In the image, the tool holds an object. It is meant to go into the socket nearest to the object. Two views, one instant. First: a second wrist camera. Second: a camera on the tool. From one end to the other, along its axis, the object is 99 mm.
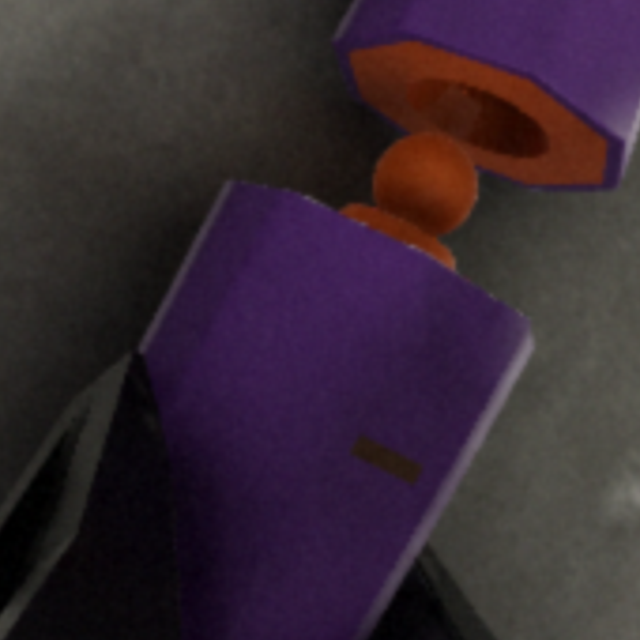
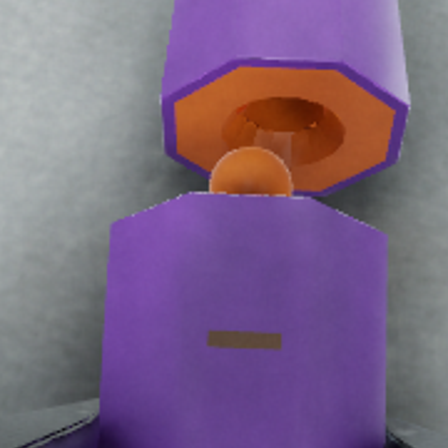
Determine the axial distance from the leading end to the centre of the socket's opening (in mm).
5
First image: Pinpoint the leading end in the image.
(448, 140)
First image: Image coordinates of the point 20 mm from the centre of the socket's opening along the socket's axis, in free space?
(404, 279)
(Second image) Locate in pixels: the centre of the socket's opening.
(283, 132)
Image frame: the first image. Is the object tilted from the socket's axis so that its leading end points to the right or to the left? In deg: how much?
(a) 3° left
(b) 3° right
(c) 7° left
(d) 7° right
b
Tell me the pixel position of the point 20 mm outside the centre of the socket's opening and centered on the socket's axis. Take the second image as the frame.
(281, 257)
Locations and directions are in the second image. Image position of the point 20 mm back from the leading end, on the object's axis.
(246, 287)
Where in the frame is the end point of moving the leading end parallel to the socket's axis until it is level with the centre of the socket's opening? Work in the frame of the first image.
(468, 96)
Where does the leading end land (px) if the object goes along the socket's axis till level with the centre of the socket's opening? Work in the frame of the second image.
(253, 119)
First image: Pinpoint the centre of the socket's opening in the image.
(478, 118)
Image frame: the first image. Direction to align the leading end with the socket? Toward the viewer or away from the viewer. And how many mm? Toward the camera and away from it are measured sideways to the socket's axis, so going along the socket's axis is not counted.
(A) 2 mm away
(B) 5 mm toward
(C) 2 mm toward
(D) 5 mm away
D
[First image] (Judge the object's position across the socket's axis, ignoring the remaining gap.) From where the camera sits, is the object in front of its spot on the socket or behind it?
in front
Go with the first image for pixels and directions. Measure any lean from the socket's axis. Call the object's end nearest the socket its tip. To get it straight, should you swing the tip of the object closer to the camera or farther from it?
farther
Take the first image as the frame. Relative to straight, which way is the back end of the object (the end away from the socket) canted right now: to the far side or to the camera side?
Far side
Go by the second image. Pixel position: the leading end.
(252, 151)
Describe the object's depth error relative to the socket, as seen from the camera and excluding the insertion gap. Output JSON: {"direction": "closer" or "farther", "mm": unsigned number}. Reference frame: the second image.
{"direction": "closer", "mm": 3}
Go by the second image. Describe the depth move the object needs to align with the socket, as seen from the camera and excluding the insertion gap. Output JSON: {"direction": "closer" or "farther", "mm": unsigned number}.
{"direction": "farther", "mm": 3}
